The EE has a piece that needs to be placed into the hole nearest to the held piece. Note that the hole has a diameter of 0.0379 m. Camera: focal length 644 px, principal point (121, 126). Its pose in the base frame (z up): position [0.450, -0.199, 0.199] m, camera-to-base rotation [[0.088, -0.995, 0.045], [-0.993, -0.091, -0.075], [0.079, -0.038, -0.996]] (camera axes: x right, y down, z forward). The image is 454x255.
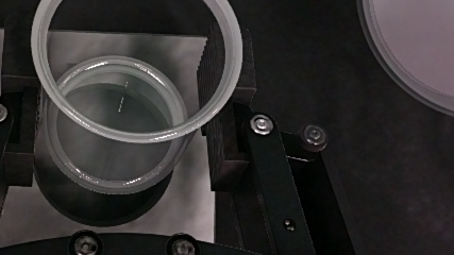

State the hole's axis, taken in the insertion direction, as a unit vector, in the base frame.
[0.00, 0.00, -1.00]
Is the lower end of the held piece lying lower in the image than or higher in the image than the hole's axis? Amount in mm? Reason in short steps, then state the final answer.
Leading end at (115, 125), hole at (103, 154)
Gap along the axis ≈ 8.2 mm
Pushed straight in, it lands at (113, 126)
Its miss has a component of 27.8 px toward the top of the picture
Scale that way ≈ 3.8 px/mm
Offset = 27.8 / 3.8 = 7.3 mm
Answer: 7.3 mm higher
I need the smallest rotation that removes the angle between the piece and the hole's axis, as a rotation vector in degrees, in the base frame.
[0, -17, 0]
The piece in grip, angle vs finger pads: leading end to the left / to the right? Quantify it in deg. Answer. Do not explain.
0°
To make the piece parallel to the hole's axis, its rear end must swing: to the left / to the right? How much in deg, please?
1° left
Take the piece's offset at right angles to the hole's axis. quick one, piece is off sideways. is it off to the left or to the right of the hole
to the right
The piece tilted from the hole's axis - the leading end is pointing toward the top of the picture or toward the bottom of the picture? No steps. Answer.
down
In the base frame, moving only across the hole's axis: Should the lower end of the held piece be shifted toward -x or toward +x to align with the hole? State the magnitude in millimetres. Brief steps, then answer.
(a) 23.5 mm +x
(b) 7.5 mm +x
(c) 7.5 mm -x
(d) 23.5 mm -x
Move to the right ≈ -2.4 mm, along [0.09, -1.00, 0.00]
Move toward the bottom of the picture ≈ 7.3 mm, along [-1.00, -0.09, 0.00]
x: -2.4 × 0.09 + 7.3 × -1.0 = -7.5 mm
Answer: c
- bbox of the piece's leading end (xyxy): [43, 60, 185, 195]
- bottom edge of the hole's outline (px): (103, 227)
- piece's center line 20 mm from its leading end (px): (123, 96)
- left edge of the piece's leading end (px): (43, 124)
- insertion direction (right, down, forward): [-0.08, 0.04, 1.00]
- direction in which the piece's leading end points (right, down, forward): [-0.10, 0.33, 0.94]
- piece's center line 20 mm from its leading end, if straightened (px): (121, 122)
